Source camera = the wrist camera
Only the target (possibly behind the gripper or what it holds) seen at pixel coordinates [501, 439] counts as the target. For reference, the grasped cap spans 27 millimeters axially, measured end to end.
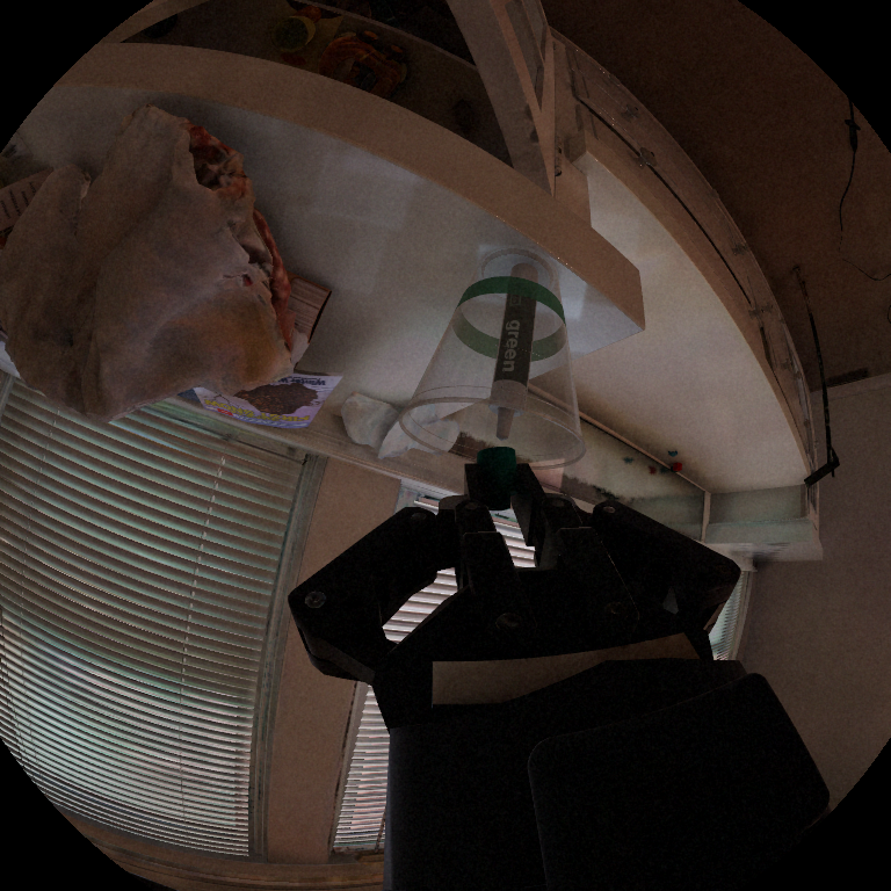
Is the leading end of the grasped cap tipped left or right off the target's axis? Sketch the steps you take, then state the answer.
Leading end at (495,451)
20 mm back along its center line: (497,493)
If it were straight, that would be at (488,493)
The difference has a component of 9.6 px right
At about 2.2 px/mm, that's 9.6 / 2.2 = 4.4 mm
Its rear end leans asin(4.4 / 20) = 13° that way, so its leading end points left
Answer: Left
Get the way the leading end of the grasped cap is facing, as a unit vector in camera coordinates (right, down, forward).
[-0.02, -0.95, 0.31]
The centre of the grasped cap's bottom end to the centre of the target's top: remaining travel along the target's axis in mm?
6.2 mm
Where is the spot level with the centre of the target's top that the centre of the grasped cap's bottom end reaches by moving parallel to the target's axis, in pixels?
(497,439)
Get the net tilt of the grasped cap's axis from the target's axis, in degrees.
13°
